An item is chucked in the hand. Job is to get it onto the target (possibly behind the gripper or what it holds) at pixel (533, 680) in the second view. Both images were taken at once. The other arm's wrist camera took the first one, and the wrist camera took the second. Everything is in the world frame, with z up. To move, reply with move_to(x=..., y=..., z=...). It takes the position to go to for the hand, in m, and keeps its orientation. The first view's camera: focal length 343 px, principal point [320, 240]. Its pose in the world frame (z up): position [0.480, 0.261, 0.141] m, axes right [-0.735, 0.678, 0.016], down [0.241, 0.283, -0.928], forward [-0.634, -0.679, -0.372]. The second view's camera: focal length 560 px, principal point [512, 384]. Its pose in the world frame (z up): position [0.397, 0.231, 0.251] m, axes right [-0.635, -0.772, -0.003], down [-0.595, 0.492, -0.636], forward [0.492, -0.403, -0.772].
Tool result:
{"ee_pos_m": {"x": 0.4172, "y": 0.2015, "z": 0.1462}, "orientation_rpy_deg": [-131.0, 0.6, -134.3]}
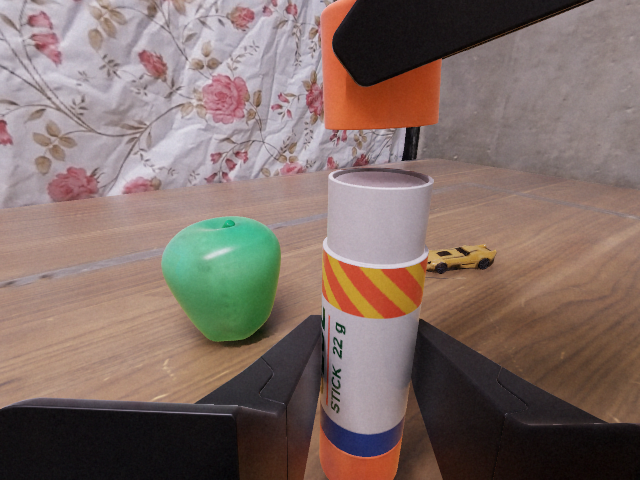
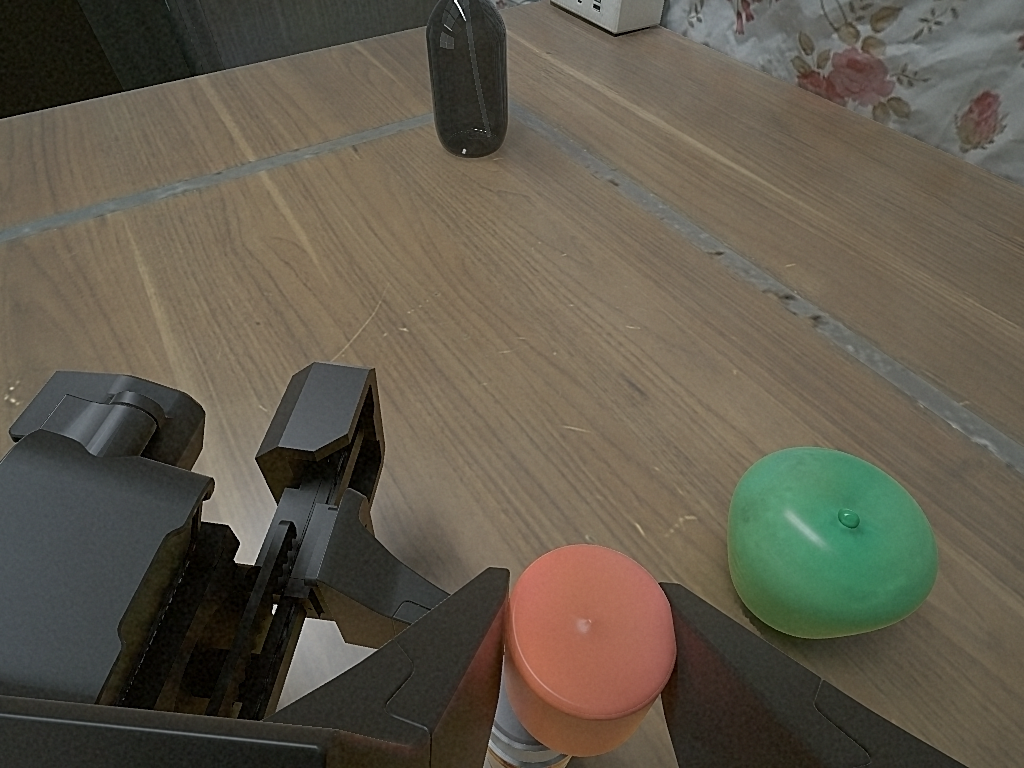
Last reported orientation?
[-131.0, 0.6, -134.3]

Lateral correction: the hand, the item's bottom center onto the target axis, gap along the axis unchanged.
move_to(x=0.4227, y=0.2070, z=0.1462)
